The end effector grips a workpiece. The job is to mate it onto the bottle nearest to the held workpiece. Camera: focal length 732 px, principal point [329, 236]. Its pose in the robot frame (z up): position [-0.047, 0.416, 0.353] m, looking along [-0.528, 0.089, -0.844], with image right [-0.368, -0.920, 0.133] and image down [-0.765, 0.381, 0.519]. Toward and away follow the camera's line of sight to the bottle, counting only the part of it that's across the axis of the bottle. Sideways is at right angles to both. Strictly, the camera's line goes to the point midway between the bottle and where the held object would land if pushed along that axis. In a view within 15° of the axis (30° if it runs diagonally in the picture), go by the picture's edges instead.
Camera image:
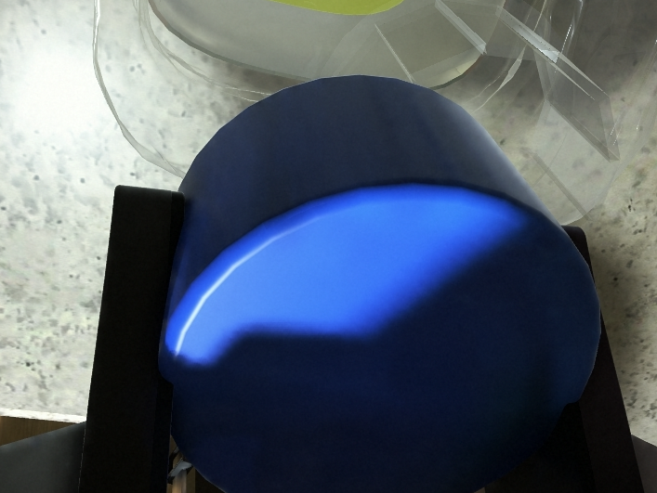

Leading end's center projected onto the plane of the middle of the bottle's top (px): [338, 214]
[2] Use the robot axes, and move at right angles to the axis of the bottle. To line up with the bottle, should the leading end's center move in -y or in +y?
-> -y
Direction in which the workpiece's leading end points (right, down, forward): [-0.15, -0.53, 0.83]
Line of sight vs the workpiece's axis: 34 degrees
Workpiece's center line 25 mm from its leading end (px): [388, 376]
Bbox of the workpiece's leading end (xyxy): [170, 72, 509, 364]
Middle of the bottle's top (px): [484, 182]
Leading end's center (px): [344, 235]
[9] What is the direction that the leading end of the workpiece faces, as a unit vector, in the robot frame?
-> [0.02, 0.01, -1.00]
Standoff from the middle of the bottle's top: 5 mm
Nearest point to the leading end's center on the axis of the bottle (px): [497, 201]
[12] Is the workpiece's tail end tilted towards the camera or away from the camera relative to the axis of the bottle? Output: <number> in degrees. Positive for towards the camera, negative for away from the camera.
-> -1
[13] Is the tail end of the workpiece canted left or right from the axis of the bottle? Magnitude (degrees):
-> 0 degrees
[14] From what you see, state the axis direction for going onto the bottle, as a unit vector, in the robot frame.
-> [0.00, 0.00, -1.00]
